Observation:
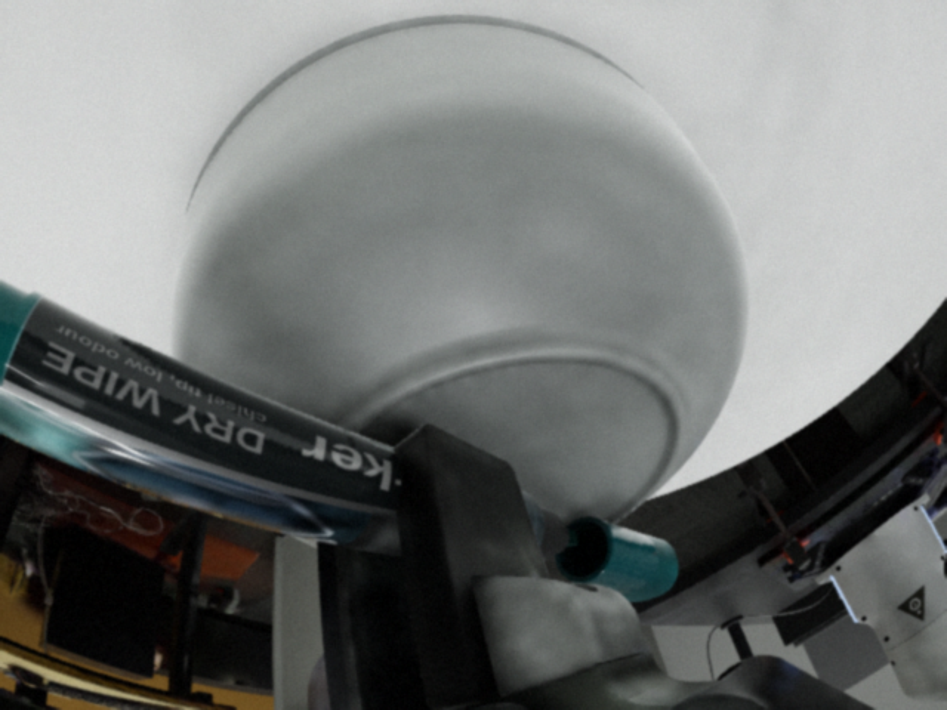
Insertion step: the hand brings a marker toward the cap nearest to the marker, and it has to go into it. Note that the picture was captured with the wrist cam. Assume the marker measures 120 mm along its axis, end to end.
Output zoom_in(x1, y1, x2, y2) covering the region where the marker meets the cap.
zoom_in(480, 450, 630, 600)
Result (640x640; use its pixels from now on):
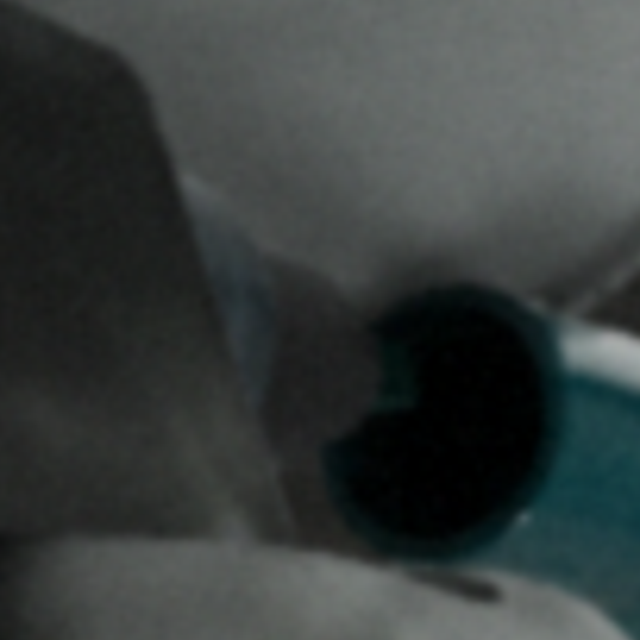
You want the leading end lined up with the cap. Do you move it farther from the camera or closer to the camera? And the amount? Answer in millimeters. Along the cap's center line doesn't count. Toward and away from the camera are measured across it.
3.3 mm closer
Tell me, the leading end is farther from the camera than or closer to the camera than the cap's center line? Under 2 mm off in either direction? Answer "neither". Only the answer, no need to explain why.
Farther
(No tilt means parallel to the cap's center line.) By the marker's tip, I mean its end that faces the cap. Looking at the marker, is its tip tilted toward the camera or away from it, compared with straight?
away
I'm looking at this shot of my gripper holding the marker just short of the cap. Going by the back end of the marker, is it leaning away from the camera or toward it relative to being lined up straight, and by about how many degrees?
Toward the camera, 5°
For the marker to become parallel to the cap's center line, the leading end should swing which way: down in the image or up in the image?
Down
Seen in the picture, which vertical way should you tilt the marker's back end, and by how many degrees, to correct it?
Up, 5°
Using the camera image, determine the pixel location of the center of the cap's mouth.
(437, 421)
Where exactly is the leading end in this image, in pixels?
(390, 381)
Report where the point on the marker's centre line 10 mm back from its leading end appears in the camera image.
(299, 364)
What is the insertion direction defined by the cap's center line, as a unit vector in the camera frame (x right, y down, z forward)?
[0.68, 0.47, 0.56]
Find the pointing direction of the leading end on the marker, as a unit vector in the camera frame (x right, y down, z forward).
[0.64, 0.40, 0.66]
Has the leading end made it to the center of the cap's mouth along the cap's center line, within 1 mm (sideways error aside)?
Yes
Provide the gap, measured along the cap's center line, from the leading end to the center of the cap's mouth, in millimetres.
0.9
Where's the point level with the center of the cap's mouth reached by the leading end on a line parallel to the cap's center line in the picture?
(398, 384)
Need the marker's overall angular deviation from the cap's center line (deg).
7
